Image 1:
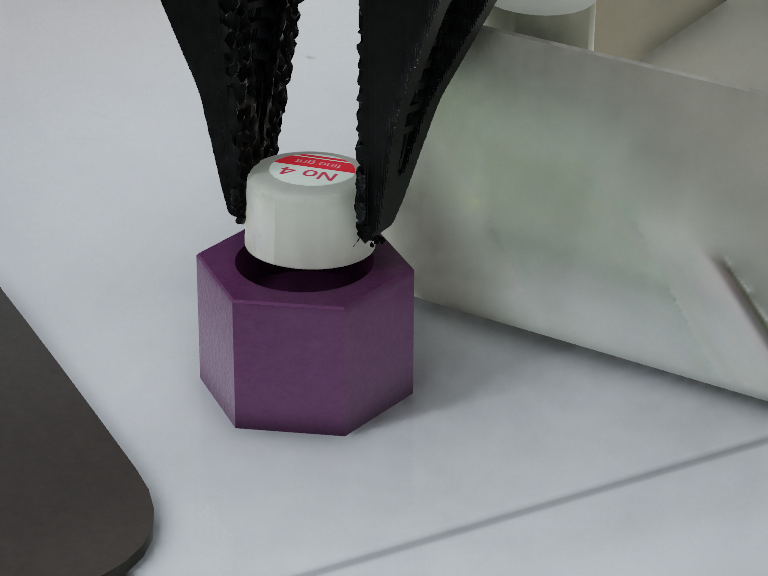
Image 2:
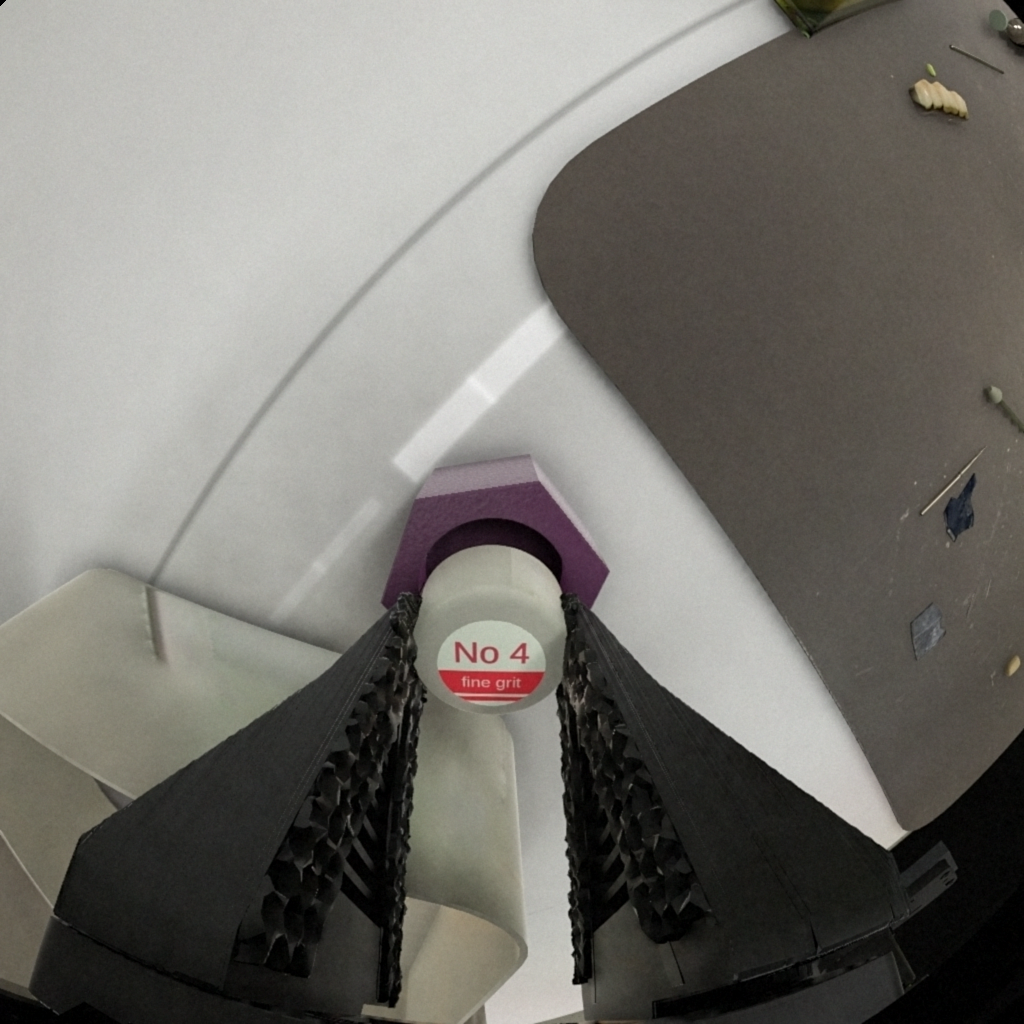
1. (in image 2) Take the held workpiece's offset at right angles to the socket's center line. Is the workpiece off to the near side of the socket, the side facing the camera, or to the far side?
far
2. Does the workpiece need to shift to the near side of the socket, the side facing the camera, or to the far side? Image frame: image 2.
near
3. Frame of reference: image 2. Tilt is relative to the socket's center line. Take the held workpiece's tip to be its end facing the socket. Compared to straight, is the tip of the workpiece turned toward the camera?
Yes
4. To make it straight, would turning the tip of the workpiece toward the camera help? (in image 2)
No
